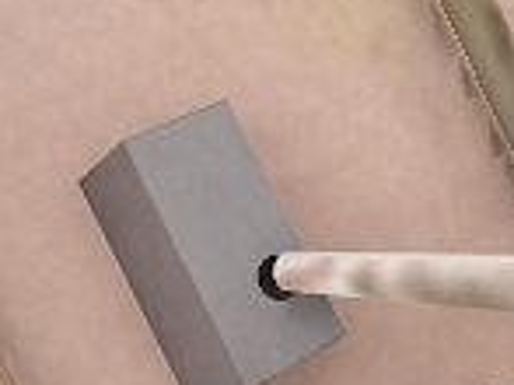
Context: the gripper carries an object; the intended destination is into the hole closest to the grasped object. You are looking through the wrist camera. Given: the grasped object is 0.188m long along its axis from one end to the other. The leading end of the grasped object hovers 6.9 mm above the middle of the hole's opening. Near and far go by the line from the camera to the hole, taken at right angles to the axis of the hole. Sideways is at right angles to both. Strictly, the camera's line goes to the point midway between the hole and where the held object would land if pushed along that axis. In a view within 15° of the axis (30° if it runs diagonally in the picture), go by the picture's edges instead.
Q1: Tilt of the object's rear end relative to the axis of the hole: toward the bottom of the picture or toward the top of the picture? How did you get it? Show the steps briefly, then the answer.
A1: Leading end at (290, 271)
50 mm back along its center line: (454, 280)
If it were straight, that would be at (407, 210)
The difference has a component of 84.5 px toward the bottom of the picture
At about 5.49 px/mm, that's 84.5 / 5.49 = 15.4 mm
Its rear end leans asin(15.4 / 50) = 18° that way, so its leading end points toward the top of the picture
Answer: down
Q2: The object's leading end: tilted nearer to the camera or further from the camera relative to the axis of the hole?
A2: nearer
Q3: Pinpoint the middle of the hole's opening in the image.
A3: (278, 277)
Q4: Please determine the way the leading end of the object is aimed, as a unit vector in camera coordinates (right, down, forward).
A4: [-0.66, 0.04, 0.75]
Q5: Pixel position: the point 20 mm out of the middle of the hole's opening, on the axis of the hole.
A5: (319, 257)
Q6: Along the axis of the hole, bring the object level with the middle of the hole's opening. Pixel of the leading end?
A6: (276, 278)
